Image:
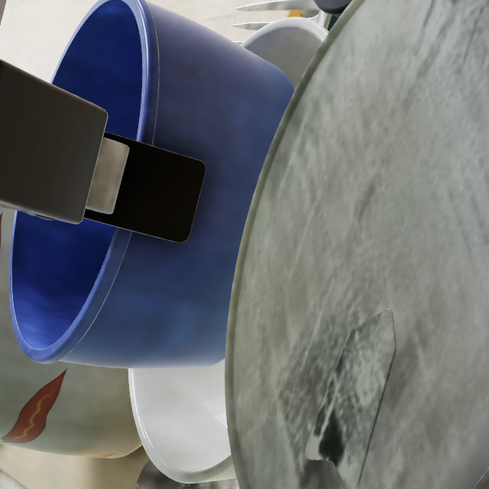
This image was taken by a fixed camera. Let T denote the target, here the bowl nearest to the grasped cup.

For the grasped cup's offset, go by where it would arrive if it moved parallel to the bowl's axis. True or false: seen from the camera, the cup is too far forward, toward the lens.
True
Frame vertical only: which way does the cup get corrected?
Toward the bottom
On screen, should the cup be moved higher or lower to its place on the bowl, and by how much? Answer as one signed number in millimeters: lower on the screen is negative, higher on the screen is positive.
-8.7 mm
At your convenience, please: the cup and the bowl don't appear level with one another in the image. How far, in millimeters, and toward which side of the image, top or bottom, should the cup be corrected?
Toward the bottom, 8.7 mm
